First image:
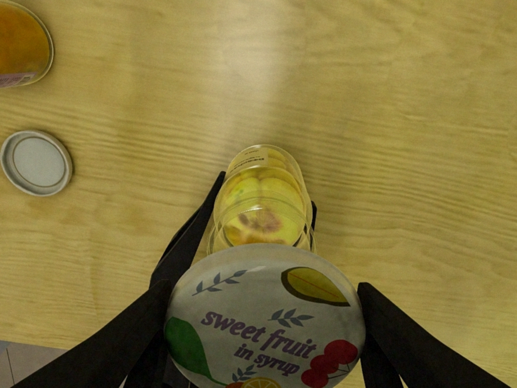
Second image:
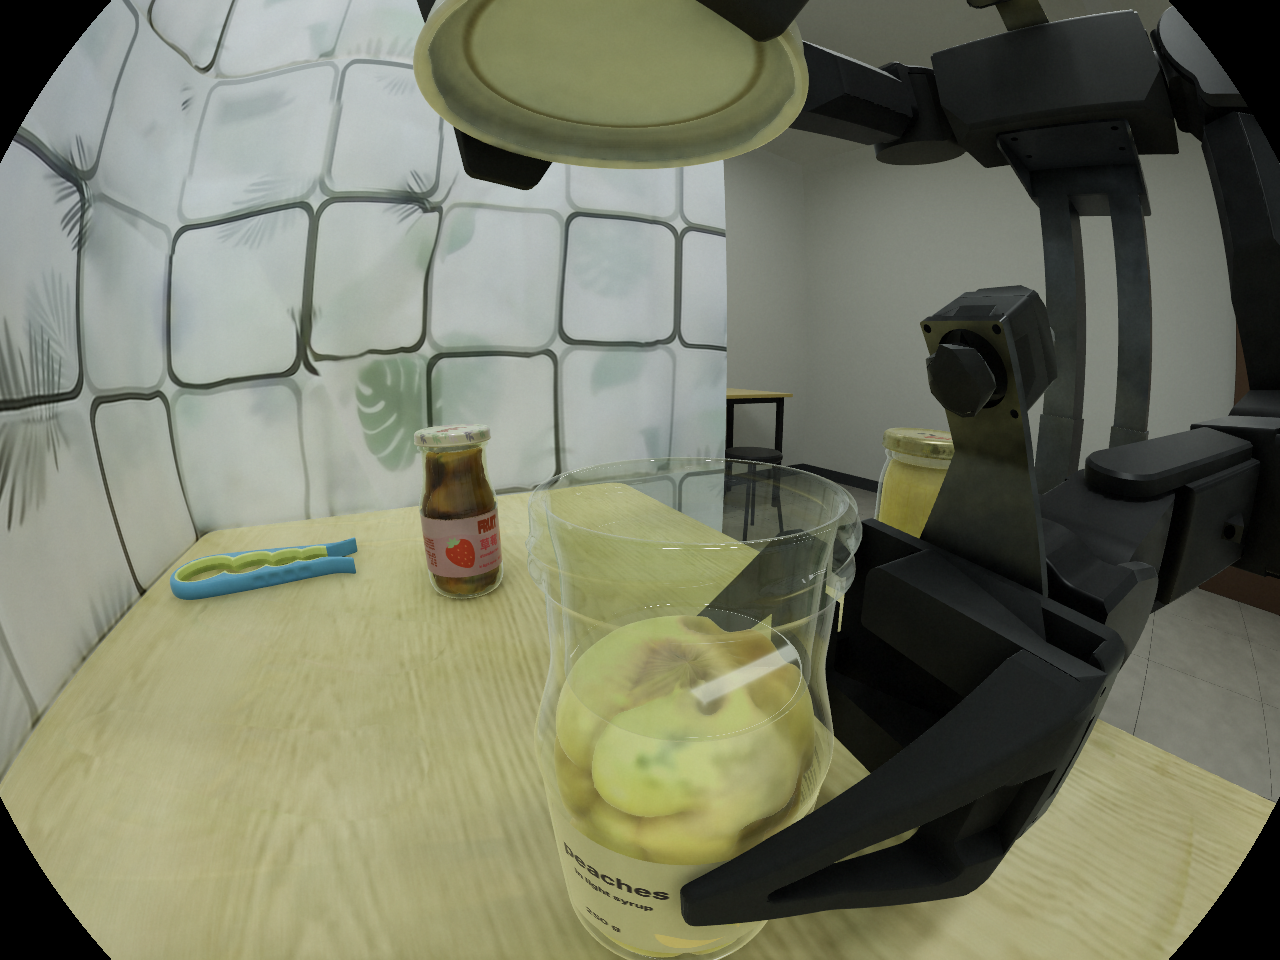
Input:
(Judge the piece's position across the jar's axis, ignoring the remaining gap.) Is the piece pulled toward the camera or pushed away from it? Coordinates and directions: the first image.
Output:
pulled
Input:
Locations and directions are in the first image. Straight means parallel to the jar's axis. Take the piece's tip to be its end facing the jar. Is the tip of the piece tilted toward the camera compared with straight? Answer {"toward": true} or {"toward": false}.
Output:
{"toward": true}
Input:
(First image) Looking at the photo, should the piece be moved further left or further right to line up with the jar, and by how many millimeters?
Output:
Further left, 1 mm
